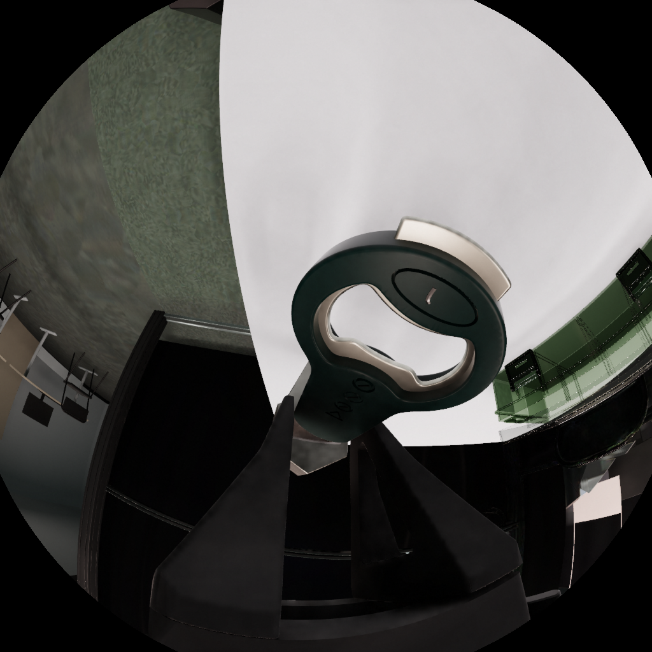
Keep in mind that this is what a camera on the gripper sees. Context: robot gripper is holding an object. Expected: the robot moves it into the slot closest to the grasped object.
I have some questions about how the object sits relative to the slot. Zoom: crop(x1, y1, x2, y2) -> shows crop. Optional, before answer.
crop(220, 280, 450, 510)
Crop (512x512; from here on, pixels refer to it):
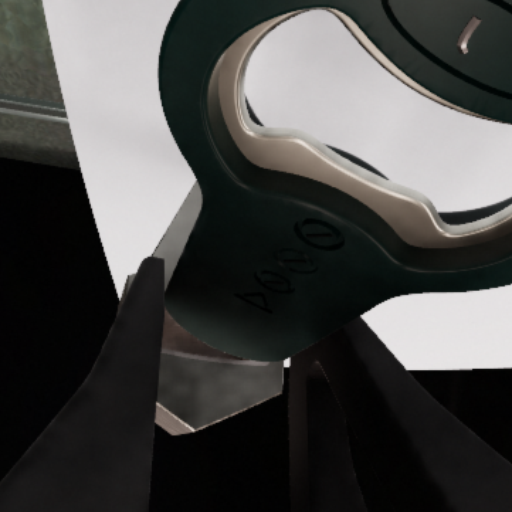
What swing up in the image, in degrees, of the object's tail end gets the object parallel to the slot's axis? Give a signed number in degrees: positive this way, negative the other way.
-1
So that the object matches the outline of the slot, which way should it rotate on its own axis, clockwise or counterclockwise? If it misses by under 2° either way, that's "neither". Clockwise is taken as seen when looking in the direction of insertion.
counterclockwise
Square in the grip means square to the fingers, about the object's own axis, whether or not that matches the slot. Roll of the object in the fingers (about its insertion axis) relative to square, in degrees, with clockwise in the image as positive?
21°
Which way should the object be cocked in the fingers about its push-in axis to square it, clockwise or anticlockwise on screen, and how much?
anticlockwise, 21°
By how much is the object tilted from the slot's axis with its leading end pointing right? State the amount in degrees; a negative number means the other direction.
1
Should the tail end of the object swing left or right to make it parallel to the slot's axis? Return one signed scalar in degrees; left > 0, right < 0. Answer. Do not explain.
-1
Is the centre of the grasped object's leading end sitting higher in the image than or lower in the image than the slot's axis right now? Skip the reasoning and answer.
lower
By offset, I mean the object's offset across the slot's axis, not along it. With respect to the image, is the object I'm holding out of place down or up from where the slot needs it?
down
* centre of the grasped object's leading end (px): [218, 328]
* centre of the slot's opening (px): [204, 335]
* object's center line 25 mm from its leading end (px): [252, 292]
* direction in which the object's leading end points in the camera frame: [-0.26, 0.60, 0.76]
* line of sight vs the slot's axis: 18°
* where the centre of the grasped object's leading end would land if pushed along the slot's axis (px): [202, 342]
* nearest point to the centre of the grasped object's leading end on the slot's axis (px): [220, 320]
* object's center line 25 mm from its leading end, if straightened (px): [254, 294]
